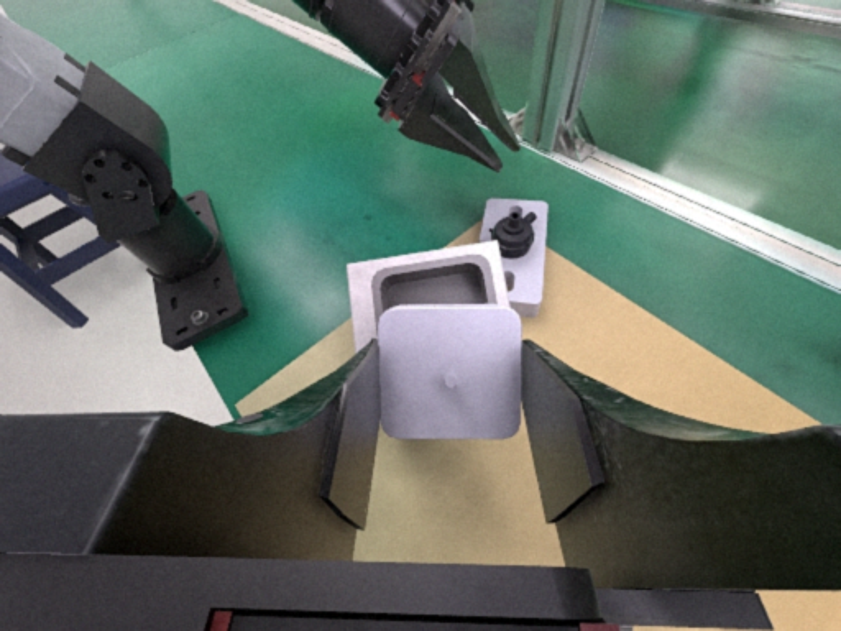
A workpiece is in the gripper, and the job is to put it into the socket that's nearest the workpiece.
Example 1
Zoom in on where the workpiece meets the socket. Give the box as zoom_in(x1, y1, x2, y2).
zoom_in(260, 180, 620, 540)
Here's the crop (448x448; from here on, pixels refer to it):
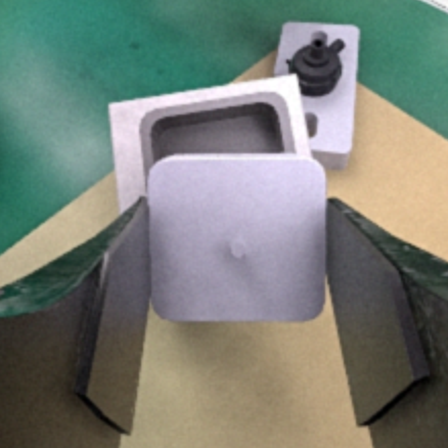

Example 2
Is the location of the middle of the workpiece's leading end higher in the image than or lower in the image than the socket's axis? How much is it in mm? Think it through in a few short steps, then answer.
Leading end at [234, 226], socket at [220, 168]
Gap along the axis ≈ 25.2 mm
Pushed straight in, it lands at [235, 229]
Its miss has a component of 60.2 px toward the bottom of the picture
Scale that way ≈ 2.38 px/mm
Offset = 60.2 / 2.38 = 25.3 mm
Answer: lower, 25.3 mm

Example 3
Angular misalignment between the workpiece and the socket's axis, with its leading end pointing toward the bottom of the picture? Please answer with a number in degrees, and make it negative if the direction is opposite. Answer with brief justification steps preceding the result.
Leading end at [234, 226]
30 mm back along its center line: [238, 248]
If it were straight, that would be at [233, 222]
The difference has a component of 26.5 px toward the bottom of the picture
At about 3.49 px/mm, that's 26.5 / 3.49 = 7.6 mm
Its tail end leans asin(7.6 / 30) = 15° that way, so its leading end points toward the top of the picture
Answer: -15

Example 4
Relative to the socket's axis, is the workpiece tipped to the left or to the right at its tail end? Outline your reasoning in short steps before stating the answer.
Leading end at [234, 226]
30 mm back along its center line: [238, 248]
If it were straight, that would be at [233, 222]
The difference has a component of 4.5 px to the right
At about 3.46 px/mm, that's 4.5 / 3.46 = 1.3 mm
Its tail end leans asin(1.3 / 30) = 2° that way, so its leading end points to the left
Answer: right

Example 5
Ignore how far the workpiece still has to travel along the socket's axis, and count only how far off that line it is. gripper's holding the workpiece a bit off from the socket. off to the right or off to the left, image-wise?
to the right

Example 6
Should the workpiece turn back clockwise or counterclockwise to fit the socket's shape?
counterclockwise

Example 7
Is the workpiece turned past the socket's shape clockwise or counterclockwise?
clockwise
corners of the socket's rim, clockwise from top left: [148, 119], [275, 99], [297, 222], [162, 240]
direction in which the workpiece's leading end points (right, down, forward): [0.04, -0.08, 1.00]
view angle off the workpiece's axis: 12°
